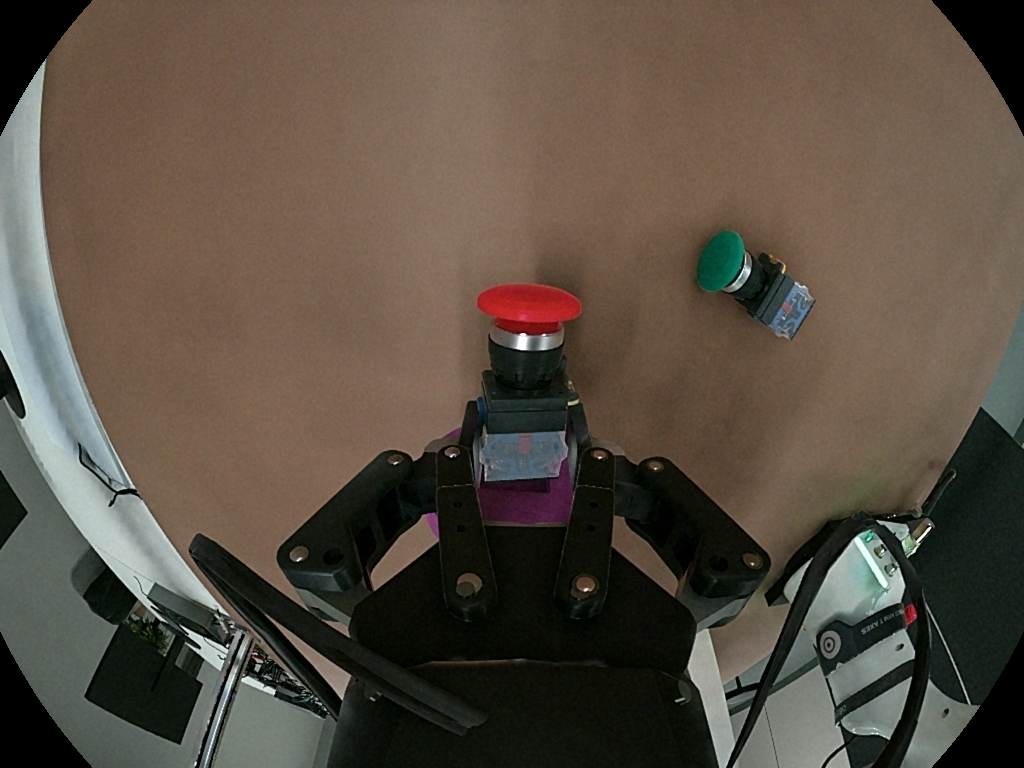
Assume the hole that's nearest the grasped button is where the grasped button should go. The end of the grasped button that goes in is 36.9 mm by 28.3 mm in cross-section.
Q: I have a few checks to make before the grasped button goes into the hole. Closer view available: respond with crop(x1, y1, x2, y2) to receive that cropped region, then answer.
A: crop(330, 160, 770, 600)
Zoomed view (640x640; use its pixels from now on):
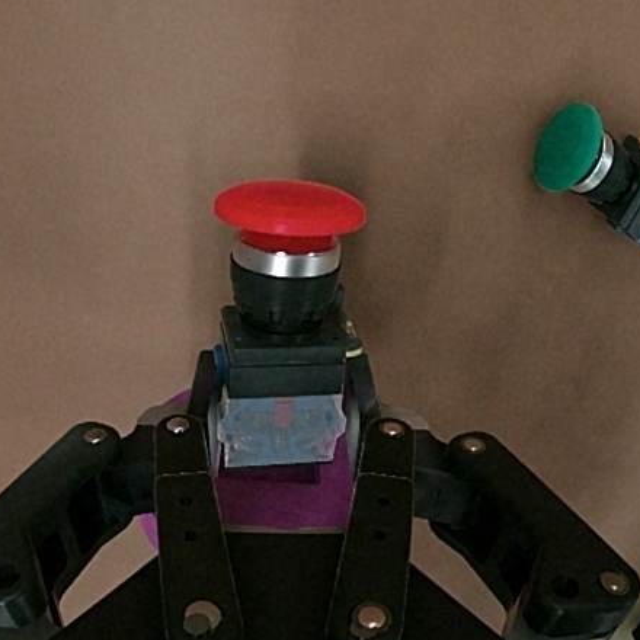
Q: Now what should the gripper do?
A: Tilt the grasped button's rear end 4° nearer to the camera, pivoting on its leading end. Turn it 11° clockwise, as seen from its rear end. Shift the grasped button 26.5 mm further from the camera. Then guide it straight in.
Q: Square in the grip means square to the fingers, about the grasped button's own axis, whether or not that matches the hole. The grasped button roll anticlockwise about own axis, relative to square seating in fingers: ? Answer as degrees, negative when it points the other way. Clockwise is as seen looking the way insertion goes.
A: 11
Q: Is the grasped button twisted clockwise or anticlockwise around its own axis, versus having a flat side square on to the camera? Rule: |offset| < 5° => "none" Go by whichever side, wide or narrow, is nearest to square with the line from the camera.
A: Anticlockwise
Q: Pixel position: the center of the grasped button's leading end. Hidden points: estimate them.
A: (271, 441)
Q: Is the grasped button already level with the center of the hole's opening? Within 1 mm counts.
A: No
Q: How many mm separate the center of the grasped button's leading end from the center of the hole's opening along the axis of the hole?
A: 30.0 mm
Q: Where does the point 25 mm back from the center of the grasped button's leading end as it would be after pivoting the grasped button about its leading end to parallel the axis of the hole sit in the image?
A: (277, 378)
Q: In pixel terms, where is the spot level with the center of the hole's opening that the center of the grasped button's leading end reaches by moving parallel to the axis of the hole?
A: (265, 504)
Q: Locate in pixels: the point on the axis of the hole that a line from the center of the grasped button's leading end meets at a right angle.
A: (274, 391)
